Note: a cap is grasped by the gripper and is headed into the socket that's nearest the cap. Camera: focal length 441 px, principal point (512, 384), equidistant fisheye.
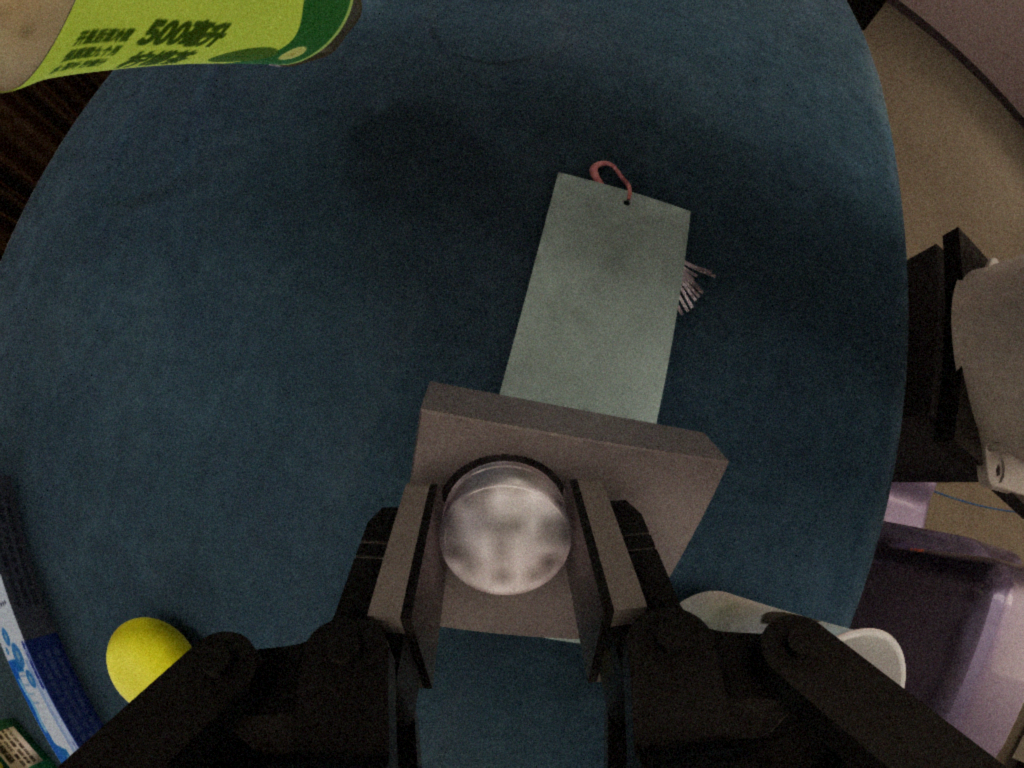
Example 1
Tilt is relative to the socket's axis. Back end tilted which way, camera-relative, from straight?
Toward the camera.

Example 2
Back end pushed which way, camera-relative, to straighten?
Away from the camera.
